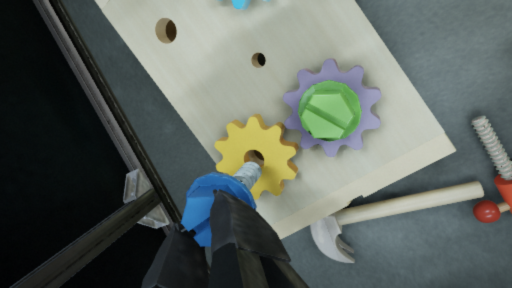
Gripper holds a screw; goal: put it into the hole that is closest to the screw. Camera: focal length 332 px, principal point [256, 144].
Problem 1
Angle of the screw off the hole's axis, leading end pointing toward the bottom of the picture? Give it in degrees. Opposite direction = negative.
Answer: -0.6
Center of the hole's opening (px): [253, 159]
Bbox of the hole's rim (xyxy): [243, 149, 264, 170]
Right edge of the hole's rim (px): [264, 161]
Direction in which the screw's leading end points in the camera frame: [0.31, -0.31, 0.90]
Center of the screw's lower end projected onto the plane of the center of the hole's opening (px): [262, 159]
